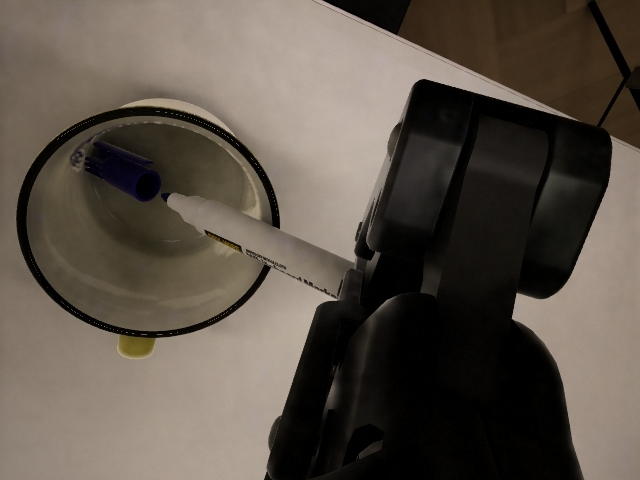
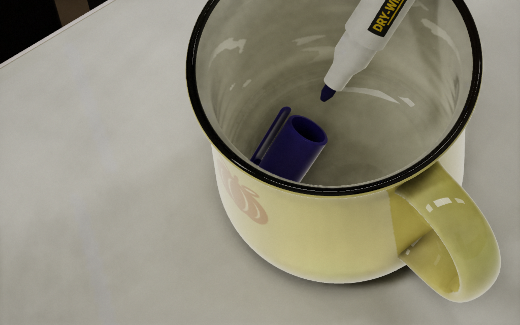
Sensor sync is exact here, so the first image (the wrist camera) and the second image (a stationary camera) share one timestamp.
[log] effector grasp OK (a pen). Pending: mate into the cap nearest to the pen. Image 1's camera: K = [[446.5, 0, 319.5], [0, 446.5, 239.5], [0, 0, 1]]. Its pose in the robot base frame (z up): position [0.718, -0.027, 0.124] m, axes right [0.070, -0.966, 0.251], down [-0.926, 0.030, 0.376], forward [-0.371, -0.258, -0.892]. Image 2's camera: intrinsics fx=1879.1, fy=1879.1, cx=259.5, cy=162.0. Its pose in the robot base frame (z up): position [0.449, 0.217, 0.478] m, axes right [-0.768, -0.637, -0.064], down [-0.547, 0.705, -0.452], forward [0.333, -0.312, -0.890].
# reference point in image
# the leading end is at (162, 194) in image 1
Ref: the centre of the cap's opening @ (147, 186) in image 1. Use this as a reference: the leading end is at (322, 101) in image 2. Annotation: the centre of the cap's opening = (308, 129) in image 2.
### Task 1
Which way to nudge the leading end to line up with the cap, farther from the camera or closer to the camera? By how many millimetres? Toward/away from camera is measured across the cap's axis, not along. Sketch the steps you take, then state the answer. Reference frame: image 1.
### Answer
Image 1: leading end at (162, 194), cap at (147, 186)
Image 2: leading end at (322, 101), cap at (308, 129)
Let g be the gap along the axis, d the offset away from image 1's camera, and s the offset downward in image 1
s ≈ 0.7 mm
In image 1 it looks 7.0 mm out along the axis: 0.68 g + 0.73 d = 7.0
In image 2 it looks -1.5 mm across the axis (right is positive): 0.76 d + 0.65 s = -1.5
Solving: g = 13.1 mm, d = -2.6 mm
Answer: 2.6 mm farther
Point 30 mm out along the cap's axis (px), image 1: (192, 207)
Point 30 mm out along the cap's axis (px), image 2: (352, 63)
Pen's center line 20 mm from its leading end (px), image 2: (351, 55)
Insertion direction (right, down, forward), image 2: [-0.48, 0.74, 0.48]
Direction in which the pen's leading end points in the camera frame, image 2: [-0.48, 0.74, 0.47]
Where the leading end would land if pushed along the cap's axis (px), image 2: (303, 129)
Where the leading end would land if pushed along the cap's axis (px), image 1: (143, 185)
